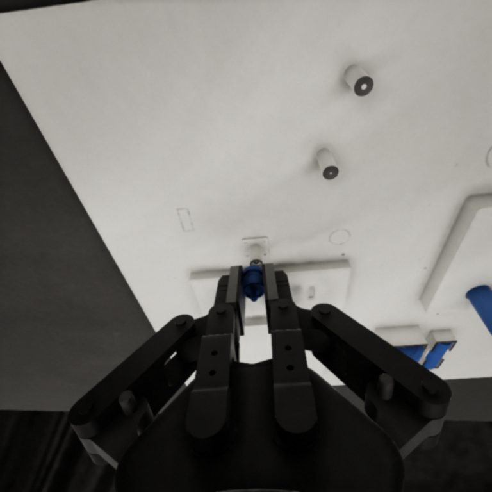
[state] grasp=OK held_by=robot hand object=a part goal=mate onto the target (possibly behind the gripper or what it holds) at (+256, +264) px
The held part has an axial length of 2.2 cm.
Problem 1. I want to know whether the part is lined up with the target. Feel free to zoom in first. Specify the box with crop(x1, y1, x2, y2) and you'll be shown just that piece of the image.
crop(210, 240, 310, 340)
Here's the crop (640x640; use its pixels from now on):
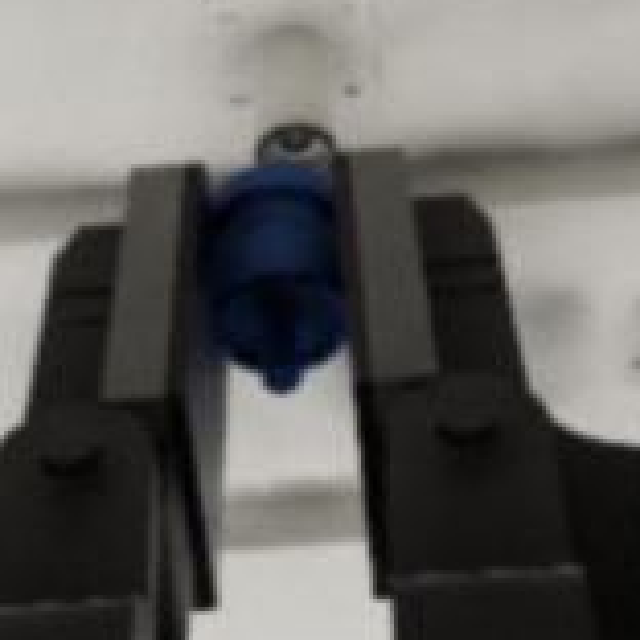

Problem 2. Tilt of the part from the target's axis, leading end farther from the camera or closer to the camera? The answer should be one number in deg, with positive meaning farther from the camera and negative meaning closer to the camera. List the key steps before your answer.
If it were straight, the part would be seen about 49° from end-on
It's seen about 40° from end-on
Its tail end leans 49 - 40 = 9° closer to the camera, so its leading end points farther from the camera
Answer: 9

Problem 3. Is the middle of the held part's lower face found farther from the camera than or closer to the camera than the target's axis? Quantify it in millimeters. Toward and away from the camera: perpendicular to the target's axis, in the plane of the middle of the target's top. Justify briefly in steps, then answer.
Leading end at (276, 218), target at (296, 156)
Gap along the axis ≈ 10.8 mm
Pushed straight on, it lands at (273, 137)
Its miss has a component of 20.4 px closer to the camera
Scale that way ≈ 6.78 px/mm
Offset = 20.4 / 6.78 = 3.0 mm
Answer: Closer, 3.0 mm
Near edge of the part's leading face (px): (273, 159)
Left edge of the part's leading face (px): (202, 221)
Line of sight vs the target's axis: 47 deg
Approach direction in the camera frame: [-0.01, -0.69, 0.72]
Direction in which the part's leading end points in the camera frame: [-0.01, -0.57, 0.82]
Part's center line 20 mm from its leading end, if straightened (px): (283, 387)
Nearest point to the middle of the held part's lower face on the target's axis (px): (300, 237)
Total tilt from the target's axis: 9 deg
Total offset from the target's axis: 3.7 mm
